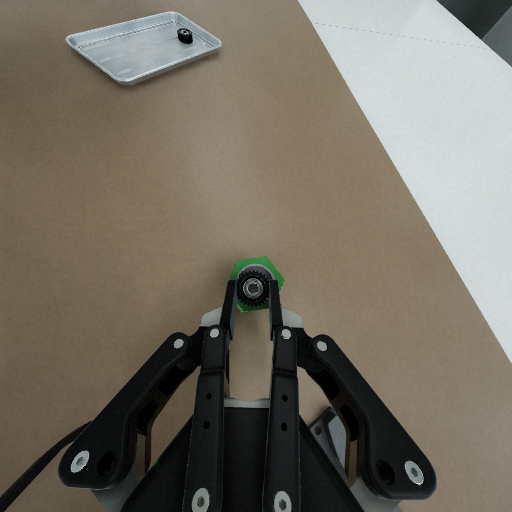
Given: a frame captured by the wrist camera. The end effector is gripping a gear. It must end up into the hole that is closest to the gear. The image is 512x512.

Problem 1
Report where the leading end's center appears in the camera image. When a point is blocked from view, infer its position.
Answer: (253, 286)
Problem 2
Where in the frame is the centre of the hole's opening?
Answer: (255, 283)
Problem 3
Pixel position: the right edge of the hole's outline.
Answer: (273, 283)
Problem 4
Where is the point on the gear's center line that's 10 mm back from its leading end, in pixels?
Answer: (253, 288)
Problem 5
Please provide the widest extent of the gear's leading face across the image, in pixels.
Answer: 35 px
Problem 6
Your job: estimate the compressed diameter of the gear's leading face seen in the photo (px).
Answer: 34 px
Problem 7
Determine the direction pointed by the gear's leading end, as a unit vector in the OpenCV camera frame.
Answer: [0.02, 0.07, 1.00]
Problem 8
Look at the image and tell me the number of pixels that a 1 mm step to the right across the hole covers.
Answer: 1.2
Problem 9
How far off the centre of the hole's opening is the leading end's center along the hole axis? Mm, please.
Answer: Unclear from nearly end-on: probably 0 to 12 mm. A look from the side would settle it.
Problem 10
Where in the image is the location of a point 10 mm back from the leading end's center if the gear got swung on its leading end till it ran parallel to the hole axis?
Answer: (253, 288)
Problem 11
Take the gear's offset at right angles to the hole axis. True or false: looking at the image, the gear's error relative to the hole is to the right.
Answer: False
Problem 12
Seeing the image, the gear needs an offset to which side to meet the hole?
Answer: The right
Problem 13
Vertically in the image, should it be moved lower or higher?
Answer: Higher
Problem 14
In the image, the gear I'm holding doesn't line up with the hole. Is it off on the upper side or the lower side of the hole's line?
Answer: lower
